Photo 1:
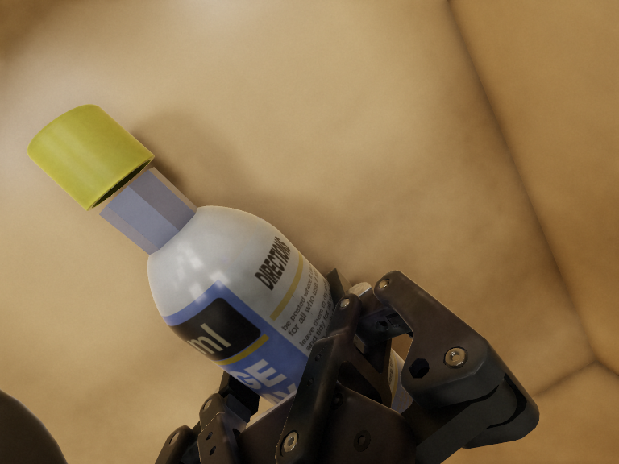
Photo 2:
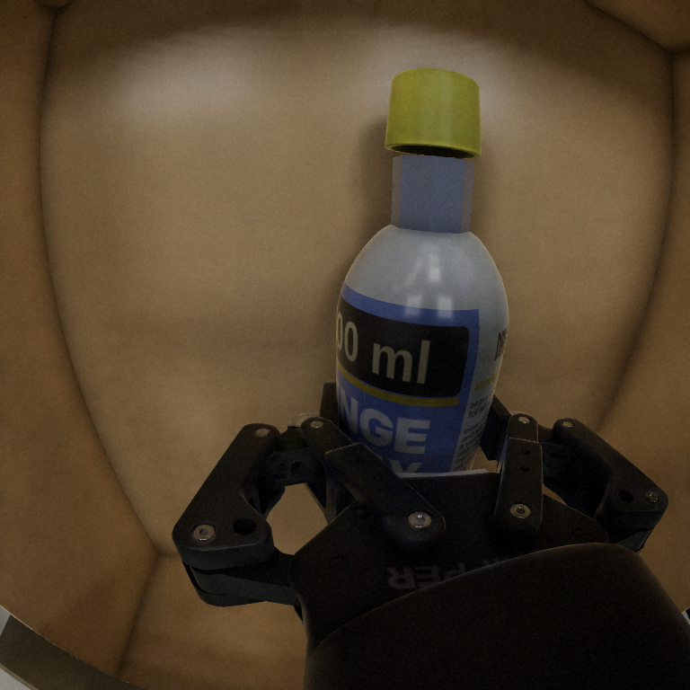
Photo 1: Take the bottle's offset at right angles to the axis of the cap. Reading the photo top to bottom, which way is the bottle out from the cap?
Toward the bottom
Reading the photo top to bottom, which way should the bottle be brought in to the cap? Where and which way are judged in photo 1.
Toward the top
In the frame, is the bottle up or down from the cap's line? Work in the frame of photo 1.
It's down from the line in the frame.
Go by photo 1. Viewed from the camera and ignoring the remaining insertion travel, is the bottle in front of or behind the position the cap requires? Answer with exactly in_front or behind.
in_front
